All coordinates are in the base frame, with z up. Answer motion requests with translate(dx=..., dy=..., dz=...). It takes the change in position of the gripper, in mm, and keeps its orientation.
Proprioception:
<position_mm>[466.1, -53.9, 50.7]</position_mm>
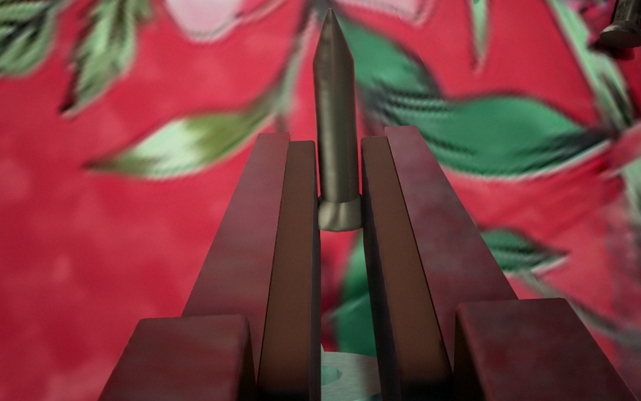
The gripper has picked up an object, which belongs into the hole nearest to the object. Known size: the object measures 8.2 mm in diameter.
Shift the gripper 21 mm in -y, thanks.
translate(dx=0.0, dy=-21.0, dz=0.0)
